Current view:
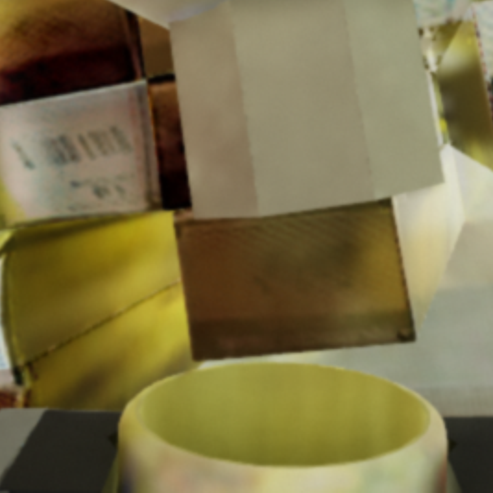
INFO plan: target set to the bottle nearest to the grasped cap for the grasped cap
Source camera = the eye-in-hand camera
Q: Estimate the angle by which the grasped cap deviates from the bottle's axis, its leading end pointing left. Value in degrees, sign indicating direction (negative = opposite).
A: -10
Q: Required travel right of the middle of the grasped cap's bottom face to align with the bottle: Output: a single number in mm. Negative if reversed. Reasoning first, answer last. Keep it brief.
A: Leading end at x=282, y=405, bottle at x=319, y=196
Gap along the axis ≈ 20.7 mm
Pushed straight on, it lands at x=254, y=207
Its miss has a component of 65.2 px left
Scale that way ≈ 9.07 px/mm
Offset = 65.2 / 9.07 = 7.2 mm
Answer: +7.2
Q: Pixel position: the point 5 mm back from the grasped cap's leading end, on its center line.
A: x=281, y=455
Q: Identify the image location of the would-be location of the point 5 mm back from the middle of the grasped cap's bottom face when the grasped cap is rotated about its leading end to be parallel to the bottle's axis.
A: x=289, y=454
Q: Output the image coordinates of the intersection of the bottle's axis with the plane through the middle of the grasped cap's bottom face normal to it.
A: x=348, y=389
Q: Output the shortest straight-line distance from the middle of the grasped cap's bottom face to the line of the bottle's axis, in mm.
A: 7.3 mm
